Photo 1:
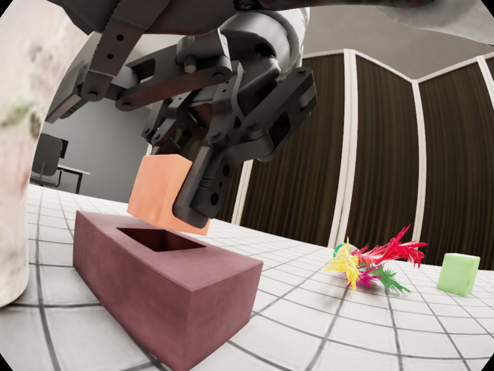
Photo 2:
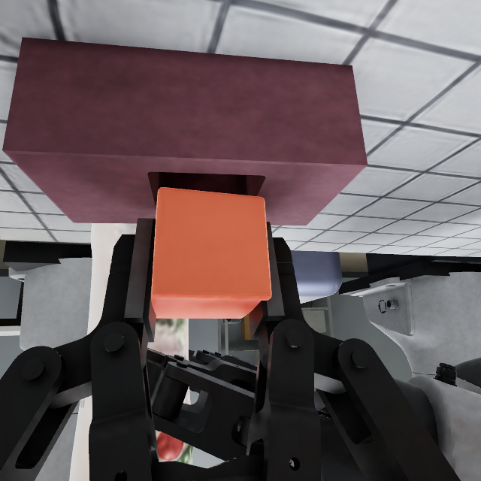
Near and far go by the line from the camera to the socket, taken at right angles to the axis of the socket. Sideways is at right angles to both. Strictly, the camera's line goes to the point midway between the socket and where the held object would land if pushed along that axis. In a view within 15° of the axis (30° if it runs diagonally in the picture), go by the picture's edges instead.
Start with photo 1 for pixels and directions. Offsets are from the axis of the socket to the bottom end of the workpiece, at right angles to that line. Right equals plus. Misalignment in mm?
1.2 mm

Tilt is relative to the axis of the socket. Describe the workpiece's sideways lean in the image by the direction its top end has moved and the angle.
Right, 4°

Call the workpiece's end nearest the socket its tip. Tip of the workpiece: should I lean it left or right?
Right.

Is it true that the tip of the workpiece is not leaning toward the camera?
No

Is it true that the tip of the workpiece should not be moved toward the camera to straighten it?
Yes

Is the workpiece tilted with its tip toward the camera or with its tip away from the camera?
It's tilted 5° with its tip toward the camera.

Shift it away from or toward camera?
Toward

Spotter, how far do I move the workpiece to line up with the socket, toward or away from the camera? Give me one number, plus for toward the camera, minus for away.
+1.5 mm

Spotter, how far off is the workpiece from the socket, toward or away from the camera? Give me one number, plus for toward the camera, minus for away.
-1.5 mm
